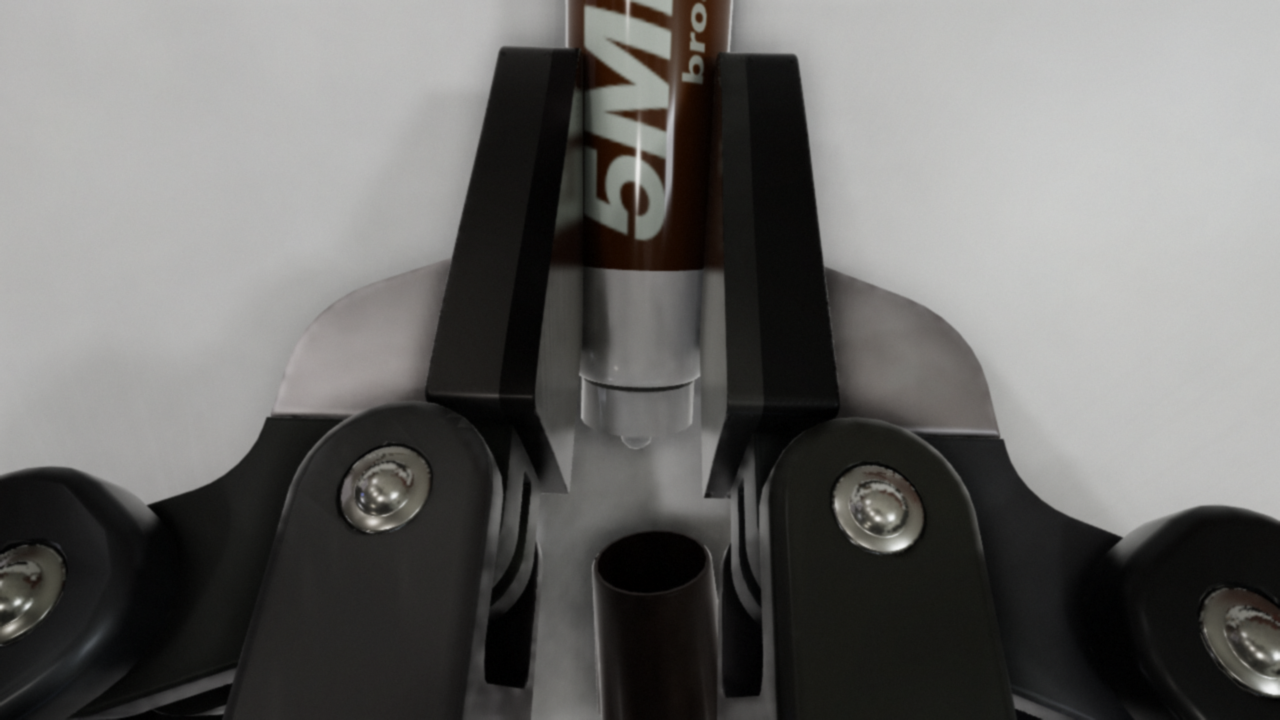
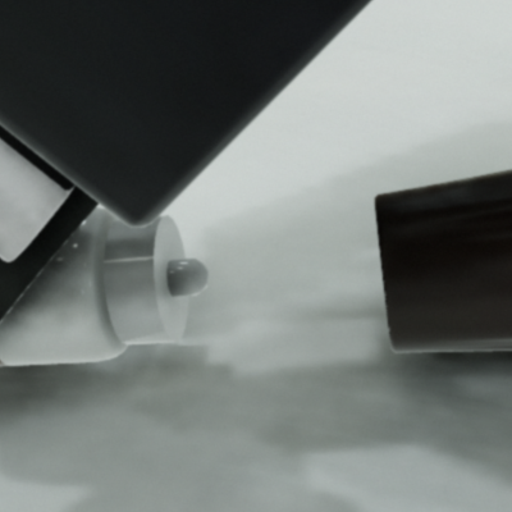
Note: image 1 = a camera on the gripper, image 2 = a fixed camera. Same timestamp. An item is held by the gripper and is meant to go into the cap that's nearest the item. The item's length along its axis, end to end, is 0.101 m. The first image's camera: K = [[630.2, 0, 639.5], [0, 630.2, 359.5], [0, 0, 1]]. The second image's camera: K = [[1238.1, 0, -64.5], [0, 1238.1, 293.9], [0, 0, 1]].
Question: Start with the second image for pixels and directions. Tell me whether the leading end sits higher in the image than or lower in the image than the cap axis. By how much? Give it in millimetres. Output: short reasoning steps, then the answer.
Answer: Leading end at (208, 275), cap at (382, 274)
Gap along the axis ≈ 16.9 mm
Pushed straight in, it lands at (381, 256)
Its miss has a component of 17.6 px up in the image
Scale that way ≈ 10.03 px/mm
Offset = 17.6 / 10.03 = 1.8 mm
Final answer: higher, 1.8 mm

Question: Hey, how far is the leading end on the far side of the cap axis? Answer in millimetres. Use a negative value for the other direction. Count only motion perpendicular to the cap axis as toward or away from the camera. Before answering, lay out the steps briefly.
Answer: The second image: leading end at (208, 275), cap at (382, 274)
The first image: leading end at (636, 447), cap at (651, 559)
Let g be the gap along the axis, d the offset away from the second image's camera, and s the offset downward in the second image
s ≈ -1.8 mm
In the second image it looks 16.9 mm out along the axis: 1.0 g + 0.01 d = 16.9
In the first image it looks -0.6 mm across the axis (right is positive): 0.94 d - 0.34 s = -0.6
Solving: g = 16.9 mm, d = -1.3 mm
Final answer: -1.3

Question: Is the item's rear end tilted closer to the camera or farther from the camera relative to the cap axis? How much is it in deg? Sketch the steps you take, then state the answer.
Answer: Leading end at (208, 275)
10 mm back along its center line: (116, 282)
If it were straight, that would be at (113, 285)
The difference has a component of 2.0 px farther from the camera
At about 1.82 px/mm, that's 2.0 / 1.82 = 1.1 mm
Its rear end leans asin(1.1 / 10) = 6° that way, so its leading end points closer to the camera
Final answer: farther, 6°

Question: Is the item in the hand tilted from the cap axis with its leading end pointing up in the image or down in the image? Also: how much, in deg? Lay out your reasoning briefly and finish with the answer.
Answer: Leading end at (208, 275)
10 mm back along its center line: (116, 282)
If it were straight, that would be at (113, 285)
The difference has a component of 3.3 px up in the image
At about 9.36 px/mm, that's 3.3 / 9.36 = 0.4 mm
Its rear end leans asin(0.4 / 10) = 2° that way, so its leading end points down in the image
Final answer: down, 2°
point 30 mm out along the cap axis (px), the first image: (631, 339)
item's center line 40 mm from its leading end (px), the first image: (646, 98)
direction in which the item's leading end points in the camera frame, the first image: [-0.03, 0.97, 0.24]
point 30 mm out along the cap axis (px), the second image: (89, 304)
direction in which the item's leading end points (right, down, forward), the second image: [0.90, -0.07, -0.43]
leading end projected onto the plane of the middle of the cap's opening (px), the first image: (647, 569)

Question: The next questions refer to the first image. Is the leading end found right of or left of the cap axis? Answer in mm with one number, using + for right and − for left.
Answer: -0.6
